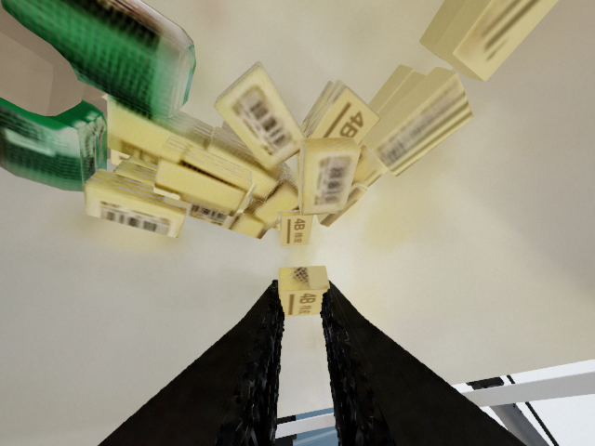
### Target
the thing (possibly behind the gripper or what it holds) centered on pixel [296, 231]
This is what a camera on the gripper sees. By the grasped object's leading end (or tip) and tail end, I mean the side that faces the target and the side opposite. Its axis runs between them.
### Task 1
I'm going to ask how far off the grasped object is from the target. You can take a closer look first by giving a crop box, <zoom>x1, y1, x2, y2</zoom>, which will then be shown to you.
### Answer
<zoom>210, 170, 370, 330</zoom>
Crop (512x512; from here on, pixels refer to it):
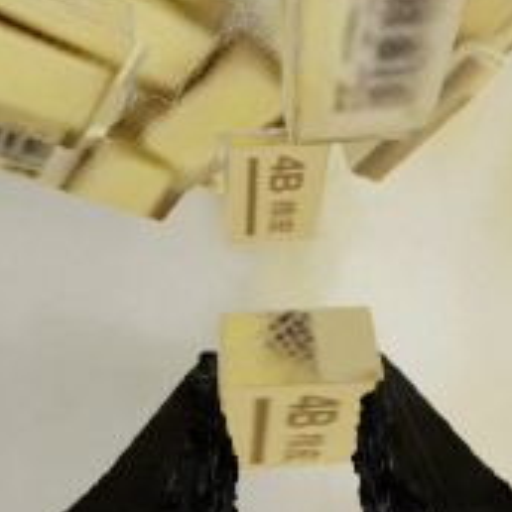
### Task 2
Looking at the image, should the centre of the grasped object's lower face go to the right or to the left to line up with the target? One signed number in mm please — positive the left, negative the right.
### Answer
-2
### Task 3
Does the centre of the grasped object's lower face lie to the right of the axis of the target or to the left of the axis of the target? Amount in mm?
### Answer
Left, 2 mm
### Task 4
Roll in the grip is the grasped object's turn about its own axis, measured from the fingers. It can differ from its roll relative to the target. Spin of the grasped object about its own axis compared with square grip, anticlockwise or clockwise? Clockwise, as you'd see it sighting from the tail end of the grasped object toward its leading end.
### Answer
Clockwise
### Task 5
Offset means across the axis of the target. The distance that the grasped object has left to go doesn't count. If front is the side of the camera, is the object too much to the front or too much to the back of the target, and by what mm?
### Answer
Too much to the back, 4 mm.
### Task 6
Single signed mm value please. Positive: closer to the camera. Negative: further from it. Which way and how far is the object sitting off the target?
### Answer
-4
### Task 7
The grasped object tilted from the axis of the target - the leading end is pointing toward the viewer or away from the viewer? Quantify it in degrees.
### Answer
0°
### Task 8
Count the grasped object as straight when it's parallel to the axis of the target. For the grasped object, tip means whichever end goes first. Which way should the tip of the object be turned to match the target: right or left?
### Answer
Left
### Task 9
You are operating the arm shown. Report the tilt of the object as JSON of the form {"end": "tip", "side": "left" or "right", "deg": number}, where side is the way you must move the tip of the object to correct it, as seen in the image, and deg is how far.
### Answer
{"end": "tip", "side": "left", "deg": 3}
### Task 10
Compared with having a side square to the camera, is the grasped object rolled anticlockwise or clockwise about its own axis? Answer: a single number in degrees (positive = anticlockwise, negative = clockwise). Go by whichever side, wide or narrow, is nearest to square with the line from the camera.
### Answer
-6
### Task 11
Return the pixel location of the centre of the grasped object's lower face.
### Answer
(287, 359)
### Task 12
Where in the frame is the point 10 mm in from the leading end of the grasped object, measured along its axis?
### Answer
(293, 424)
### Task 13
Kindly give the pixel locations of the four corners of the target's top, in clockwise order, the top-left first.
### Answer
(224, 145), (333, 139), (316, 240), (225, 247)
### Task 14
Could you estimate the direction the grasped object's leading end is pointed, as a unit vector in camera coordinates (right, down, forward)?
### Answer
[-0.08, -0.73, 0.68]
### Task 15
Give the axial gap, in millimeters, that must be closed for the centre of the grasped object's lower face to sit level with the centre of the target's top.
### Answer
30 mm
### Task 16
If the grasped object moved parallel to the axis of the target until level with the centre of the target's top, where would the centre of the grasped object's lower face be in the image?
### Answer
(264, 213)
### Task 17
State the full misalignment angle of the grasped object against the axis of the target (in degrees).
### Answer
3°
